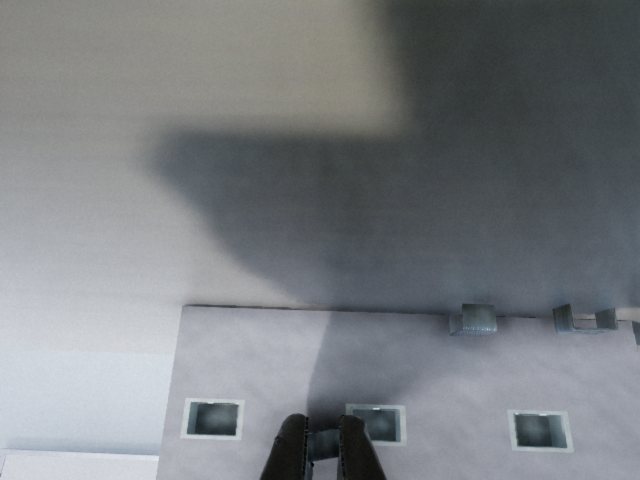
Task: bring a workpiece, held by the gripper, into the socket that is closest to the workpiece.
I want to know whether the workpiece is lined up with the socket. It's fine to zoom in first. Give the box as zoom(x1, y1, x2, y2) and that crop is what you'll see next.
zoom(190, 230, 440, 480)
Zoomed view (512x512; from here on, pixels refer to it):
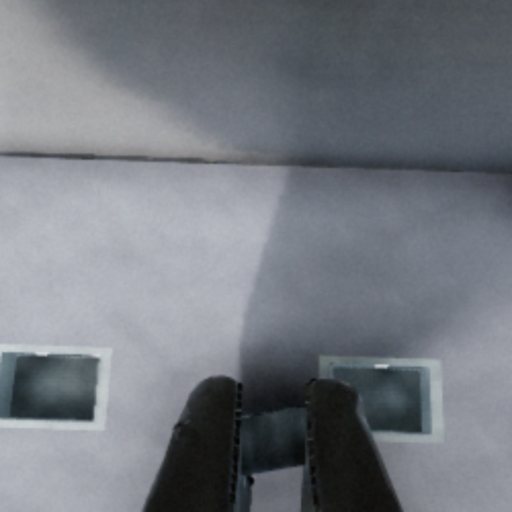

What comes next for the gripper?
Roll the workpiece 11 degrees clockwise, as seen from its rear end. Move the workpiece 12 mm right and 4 mm up in the image. Then slide it straight in.

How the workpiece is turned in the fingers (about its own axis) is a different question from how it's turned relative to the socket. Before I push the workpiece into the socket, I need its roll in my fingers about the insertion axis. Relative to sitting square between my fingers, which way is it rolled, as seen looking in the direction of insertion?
Counterclockwise
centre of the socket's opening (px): (380, 398)
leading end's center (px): (273, 439)
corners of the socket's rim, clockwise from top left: (330, 363), (429, 367), (431, 434), (329, 431)
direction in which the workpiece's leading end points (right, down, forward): [-0.01, 0.38, 0.92]

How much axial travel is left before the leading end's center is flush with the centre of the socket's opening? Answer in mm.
Hard to tell from nearly end-on: roughly 0 to 9 mm. A look from the side would settle it.
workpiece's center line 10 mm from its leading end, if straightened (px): (273, 444)
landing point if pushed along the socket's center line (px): (272, 439)
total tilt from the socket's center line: 0 degrees
